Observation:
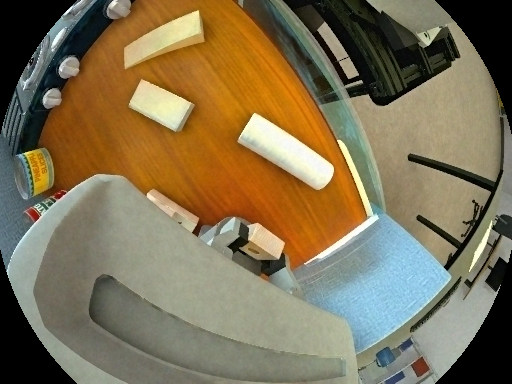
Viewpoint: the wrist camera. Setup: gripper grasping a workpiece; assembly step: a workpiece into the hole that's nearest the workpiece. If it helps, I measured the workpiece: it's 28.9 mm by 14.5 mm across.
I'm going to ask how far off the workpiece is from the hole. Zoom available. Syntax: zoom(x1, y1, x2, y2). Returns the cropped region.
zoom(210, 190, 310, 290)
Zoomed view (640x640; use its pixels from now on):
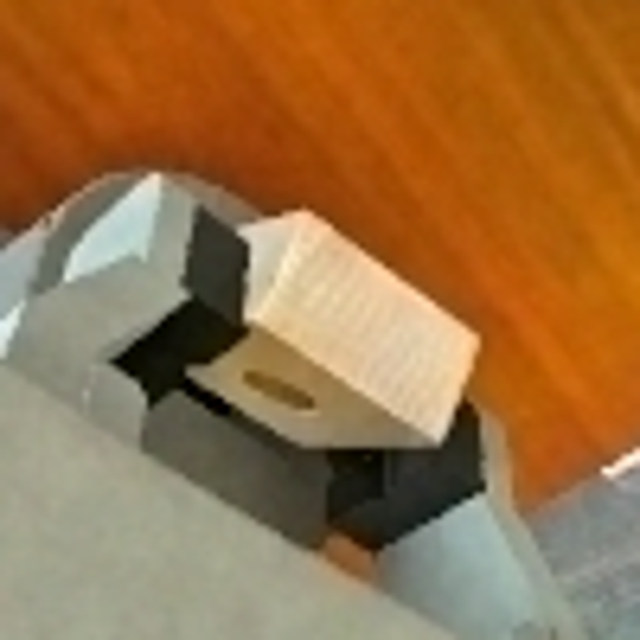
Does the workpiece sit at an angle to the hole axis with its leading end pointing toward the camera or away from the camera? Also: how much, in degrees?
away, 17°
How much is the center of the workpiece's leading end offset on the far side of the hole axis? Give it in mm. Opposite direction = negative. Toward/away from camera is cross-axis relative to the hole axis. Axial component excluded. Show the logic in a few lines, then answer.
Leading end at [238, 347], hole at [217, 362]
Gap along the axis ≈ 6.9 mm
Pushed straight in, it lands at [206, 365]
Its miss has a component of 11.1 px toward the camera
Scale that way ≈ 5.2 px/mm
Offset = 11.1 / 5.2 = 2.1 mm
So: -2.1
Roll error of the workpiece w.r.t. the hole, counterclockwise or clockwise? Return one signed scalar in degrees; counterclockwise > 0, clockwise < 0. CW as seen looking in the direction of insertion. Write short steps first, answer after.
Across its leading end, its midline runs from [215, 395] to [260, 300]
Matched to the hole, that would run from [215, 394] to [261, 301]
So it's rolled about 1° counterclockwise
So: 1
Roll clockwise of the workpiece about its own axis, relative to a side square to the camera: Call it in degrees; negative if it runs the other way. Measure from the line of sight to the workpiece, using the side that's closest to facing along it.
36
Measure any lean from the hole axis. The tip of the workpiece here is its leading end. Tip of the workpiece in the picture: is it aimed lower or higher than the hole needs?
higher
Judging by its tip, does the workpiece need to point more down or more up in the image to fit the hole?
down
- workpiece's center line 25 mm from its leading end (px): [353, 334]
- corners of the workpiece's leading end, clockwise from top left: [177, 242], [339, 354], [298, 446], [126, 337]
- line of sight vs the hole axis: 45°
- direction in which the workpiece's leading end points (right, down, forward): [-0.56, 0.29, 0.78]
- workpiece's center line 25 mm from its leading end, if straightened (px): [374, 271]
